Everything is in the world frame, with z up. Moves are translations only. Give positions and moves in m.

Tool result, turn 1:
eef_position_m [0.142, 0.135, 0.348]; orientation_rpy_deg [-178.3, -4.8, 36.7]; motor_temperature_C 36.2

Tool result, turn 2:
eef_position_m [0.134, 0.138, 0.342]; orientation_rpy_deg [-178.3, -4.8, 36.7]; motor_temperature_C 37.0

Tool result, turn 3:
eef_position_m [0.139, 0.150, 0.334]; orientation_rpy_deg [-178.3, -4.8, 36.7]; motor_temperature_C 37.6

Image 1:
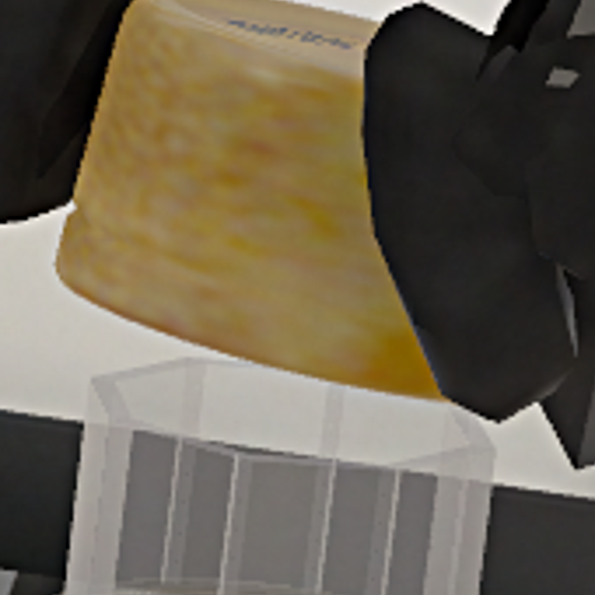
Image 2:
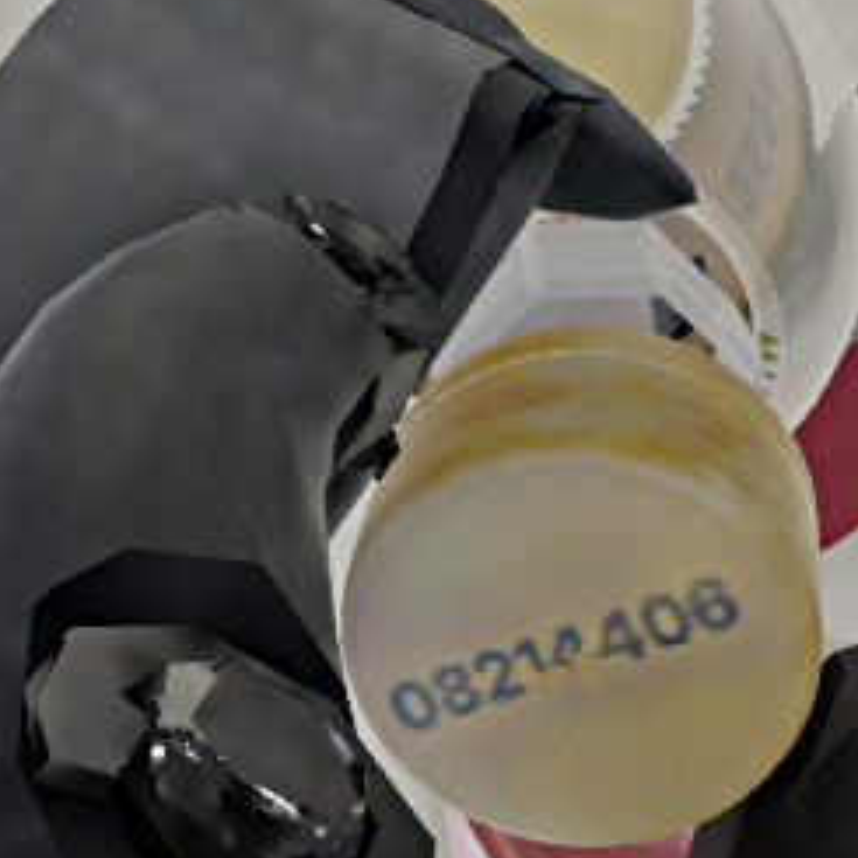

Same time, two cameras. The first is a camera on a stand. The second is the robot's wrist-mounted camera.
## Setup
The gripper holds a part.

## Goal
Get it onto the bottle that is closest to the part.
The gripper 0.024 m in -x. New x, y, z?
[0.115, 0.150, 0.334]
